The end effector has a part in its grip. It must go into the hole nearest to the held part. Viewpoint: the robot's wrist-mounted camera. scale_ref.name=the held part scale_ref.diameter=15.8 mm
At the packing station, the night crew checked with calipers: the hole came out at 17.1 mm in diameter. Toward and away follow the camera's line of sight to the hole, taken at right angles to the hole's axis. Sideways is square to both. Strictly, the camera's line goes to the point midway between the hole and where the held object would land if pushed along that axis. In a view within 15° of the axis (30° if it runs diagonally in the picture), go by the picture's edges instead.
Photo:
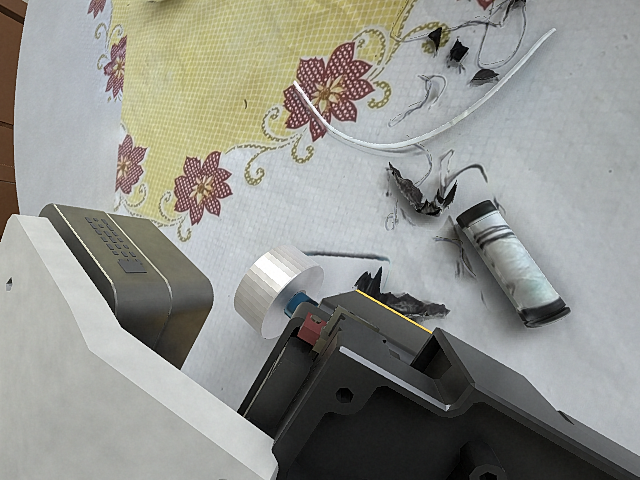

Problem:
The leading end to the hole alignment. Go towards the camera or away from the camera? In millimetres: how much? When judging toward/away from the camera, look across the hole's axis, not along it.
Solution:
3.4 mm away
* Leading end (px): [294, 302]
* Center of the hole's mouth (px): [295, 302]
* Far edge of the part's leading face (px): [297, 306]
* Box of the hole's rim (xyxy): [283, 289, 305, 315]
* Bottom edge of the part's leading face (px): [285, 313]
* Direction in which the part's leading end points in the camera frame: [-0.74, -0.52, 0.43]
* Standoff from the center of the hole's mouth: 0.9 mm
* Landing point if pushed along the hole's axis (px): [292, 301]
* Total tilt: 0.3 degrees
